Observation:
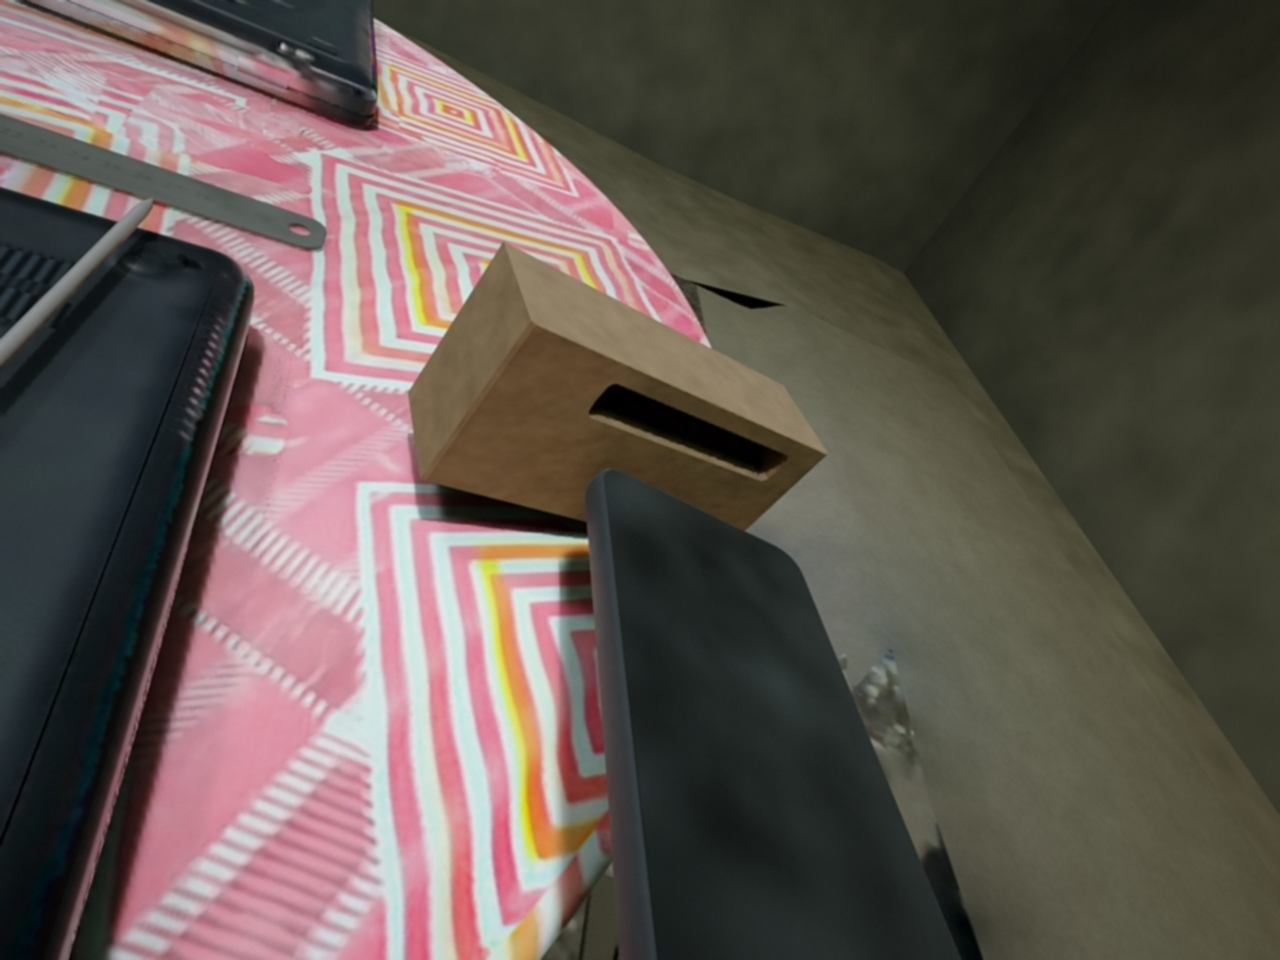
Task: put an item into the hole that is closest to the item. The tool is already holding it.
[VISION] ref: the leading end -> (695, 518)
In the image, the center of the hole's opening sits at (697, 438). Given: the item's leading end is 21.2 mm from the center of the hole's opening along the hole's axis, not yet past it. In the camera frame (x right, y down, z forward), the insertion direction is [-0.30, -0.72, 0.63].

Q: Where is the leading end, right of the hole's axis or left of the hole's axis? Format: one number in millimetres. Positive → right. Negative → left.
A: -11.3
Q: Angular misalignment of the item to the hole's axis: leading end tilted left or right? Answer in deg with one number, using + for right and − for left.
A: 6
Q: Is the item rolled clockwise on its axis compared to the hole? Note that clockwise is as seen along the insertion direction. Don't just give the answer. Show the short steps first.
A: Across its leading end, its midline runs from (687, 527) to (703, 508)
Matched to the hole, that would run from (686, 527) to (703, 508)
So it's rolled about 2° counterclockwise
Answer: no
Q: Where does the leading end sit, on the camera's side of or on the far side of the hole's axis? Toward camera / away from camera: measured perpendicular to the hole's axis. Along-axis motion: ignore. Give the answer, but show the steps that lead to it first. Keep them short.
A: Leading end at (695, 518), hole at (697, 438)
Gap along the axis ≈ 21.2 mm
Pushed straight in, it lands at (672, 468)
Its miss has a component of 15.9 px away from the camera
Scale that way ≈ 2.01 px/mm
Offset = 15.9 / 2.01 = 7.9 mm
Answer: far side
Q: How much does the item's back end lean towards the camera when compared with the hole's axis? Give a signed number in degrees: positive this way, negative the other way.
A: 16
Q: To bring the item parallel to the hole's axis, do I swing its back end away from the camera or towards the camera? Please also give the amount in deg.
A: 16 degrees away
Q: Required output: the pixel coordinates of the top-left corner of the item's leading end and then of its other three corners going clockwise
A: (608, 462), (786, 549), (770, 565), (593, 483)
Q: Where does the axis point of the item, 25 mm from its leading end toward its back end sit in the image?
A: (710, 575)
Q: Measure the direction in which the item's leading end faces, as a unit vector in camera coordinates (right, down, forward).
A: [-0.10, -0.58, 0.80]
